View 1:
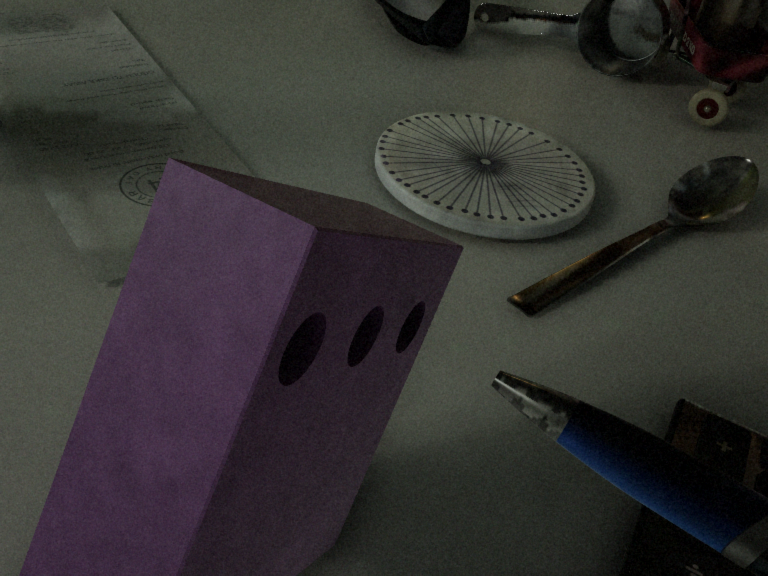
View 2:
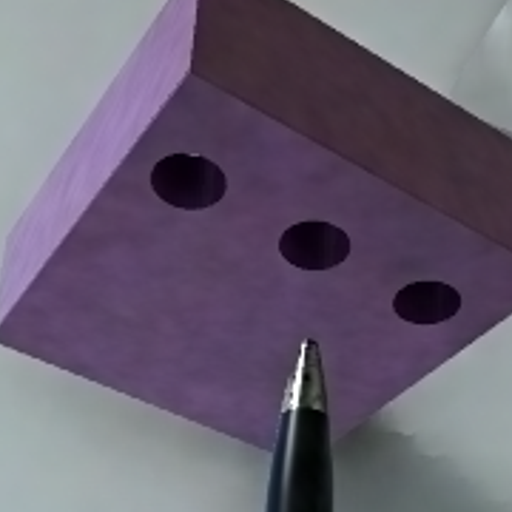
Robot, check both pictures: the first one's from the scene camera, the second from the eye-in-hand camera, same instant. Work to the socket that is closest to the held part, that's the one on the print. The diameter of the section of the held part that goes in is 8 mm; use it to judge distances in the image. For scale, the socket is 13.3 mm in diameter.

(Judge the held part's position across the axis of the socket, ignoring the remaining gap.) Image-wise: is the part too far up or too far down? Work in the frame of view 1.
Too far up
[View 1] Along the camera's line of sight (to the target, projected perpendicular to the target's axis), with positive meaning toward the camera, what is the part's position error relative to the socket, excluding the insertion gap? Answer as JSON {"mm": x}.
{"mm": 5}
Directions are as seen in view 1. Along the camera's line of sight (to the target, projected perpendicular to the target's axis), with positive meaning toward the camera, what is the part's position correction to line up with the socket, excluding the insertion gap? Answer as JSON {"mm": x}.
{"mm": -5}
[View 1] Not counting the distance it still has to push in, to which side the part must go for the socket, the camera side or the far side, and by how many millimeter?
To the far side, 5 mm.
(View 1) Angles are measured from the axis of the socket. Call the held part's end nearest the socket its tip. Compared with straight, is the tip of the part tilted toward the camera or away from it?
The tip is tilted 4° toward the camera.
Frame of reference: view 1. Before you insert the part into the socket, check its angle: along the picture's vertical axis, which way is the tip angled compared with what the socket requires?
Up
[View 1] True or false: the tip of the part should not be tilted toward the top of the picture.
True
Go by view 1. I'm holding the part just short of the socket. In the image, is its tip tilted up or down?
Up
